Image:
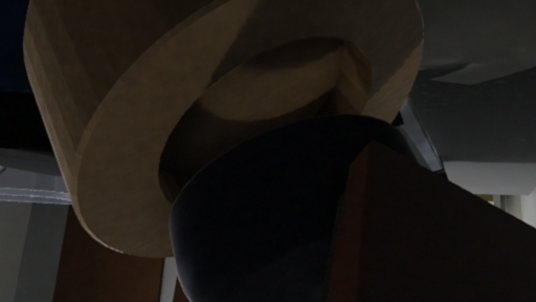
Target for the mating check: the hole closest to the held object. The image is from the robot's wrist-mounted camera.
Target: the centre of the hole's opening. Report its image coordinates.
[274, 132]
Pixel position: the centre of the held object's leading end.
[292, 190]
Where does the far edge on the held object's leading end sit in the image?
[320, 230]
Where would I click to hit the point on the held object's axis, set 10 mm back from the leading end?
[317, 258]
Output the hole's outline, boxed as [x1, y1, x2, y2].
[158, 36, 371, 213]
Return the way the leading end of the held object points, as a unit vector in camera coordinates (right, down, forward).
[-0.33, -0.71, 0.63]
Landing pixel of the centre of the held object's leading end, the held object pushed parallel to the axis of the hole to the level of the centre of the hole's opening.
[261, 143]
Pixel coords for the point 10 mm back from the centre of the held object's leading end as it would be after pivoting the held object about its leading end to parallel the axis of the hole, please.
[332, 250]
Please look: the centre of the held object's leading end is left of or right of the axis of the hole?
Left
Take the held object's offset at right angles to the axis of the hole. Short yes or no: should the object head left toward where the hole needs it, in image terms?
No
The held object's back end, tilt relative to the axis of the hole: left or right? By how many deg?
12° left
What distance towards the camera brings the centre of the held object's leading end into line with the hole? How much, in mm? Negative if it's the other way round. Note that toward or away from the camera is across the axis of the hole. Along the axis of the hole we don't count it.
0
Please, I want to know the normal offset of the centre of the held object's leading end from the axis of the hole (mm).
2
